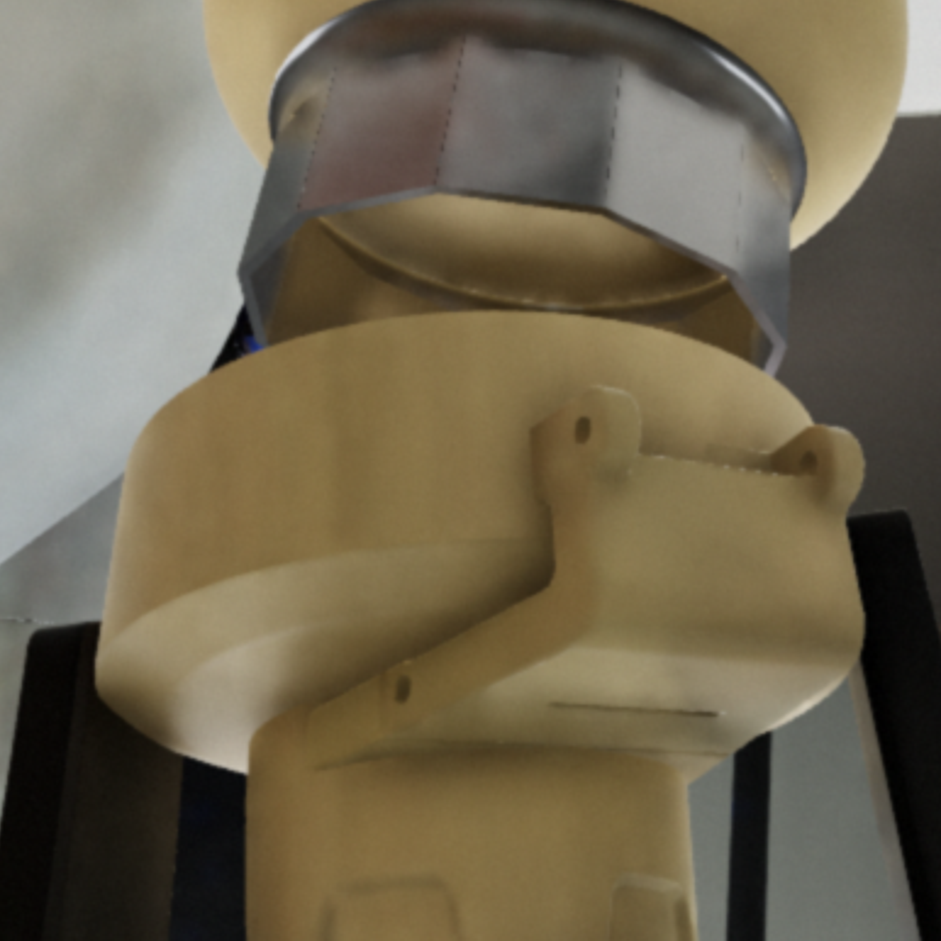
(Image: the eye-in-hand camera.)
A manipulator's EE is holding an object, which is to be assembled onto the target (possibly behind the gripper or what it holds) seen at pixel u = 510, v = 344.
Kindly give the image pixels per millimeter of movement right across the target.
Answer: 8.7
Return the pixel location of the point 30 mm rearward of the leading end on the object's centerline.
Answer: (485, 807)
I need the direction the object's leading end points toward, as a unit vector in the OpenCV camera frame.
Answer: [-0.06, -0.81, 0.58]
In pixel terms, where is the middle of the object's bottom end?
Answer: (480, 494)
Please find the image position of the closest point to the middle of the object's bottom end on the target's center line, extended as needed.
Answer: (483, 522)
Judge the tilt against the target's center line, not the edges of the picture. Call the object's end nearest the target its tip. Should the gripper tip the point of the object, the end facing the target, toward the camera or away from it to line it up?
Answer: Toward the camera
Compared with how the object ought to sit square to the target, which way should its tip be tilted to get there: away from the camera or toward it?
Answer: Toward it
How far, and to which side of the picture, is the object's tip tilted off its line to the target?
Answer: 9° to the left
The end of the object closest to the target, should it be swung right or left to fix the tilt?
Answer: It should be swung right.
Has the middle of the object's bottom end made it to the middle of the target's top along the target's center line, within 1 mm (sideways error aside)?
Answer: No
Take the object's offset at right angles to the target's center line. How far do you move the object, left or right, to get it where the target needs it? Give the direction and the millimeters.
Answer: 1 mm right
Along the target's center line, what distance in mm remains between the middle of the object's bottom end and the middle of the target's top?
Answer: 22 mm
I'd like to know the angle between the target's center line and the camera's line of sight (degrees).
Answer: 63°
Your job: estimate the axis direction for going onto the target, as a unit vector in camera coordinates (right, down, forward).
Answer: [0.11, -0.84, 0.53]
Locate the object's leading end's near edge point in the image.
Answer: (503, 307)
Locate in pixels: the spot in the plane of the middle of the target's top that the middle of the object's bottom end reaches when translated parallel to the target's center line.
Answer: (509, 309)
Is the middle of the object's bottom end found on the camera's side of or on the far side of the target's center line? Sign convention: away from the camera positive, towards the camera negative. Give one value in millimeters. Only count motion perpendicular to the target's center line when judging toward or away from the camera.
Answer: -8
